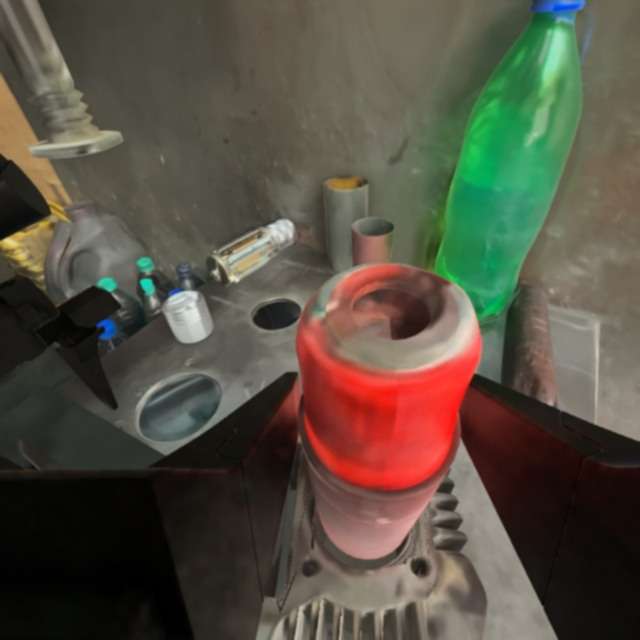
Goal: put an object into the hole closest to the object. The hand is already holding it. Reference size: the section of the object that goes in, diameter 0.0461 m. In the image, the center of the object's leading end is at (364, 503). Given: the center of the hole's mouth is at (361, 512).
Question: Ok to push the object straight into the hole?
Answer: No. Tilt the object's top 6 degrees farther from the camera, pivoting on its lower end. Move the object 0.9 mm left and 2.1 mm closer to the camera. Then guide it straight in.
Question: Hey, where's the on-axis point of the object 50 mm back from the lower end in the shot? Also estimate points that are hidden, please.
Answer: (369, 467)
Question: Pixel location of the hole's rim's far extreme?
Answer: (364, 466)
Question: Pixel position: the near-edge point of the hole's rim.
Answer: (358, 569)
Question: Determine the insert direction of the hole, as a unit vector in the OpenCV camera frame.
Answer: [0.06, 0.75, 0.66]
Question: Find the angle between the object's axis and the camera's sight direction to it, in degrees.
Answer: 15 degrees
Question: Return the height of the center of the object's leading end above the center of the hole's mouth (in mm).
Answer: 6.2 mm
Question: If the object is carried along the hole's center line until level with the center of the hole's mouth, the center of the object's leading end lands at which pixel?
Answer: (363, 508)
